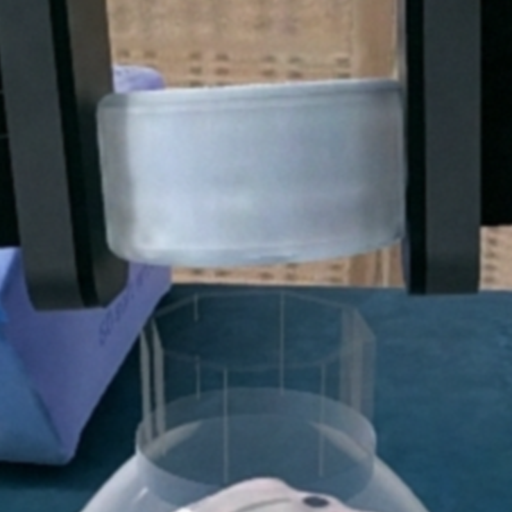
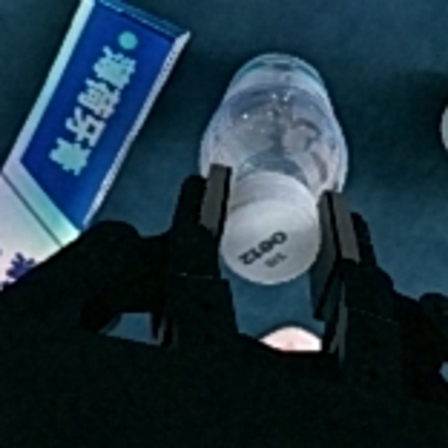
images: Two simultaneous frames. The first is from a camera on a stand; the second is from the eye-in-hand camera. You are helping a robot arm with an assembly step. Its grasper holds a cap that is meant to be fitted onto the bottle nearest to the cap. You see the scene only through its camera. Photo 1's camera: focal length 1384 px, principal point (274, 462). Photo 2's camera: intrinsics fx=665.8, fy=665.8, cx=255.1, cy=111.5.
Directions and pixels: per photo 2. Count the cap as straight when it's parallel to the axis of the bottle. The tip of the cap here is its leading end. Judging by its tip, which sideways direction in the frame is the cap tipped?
Left
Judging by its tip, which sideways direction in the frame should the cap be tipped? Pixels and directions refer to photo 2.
Right
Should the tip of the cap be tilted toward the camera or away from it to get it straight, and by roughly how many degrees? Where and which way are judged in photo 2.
Away from the camera, 11°
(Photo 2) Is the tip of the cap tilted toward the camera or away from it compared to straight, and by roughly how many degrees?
Toward the camera, 11°
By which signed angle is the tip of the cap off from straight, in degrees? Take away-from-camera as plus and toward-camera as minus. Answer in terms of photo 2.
-11°
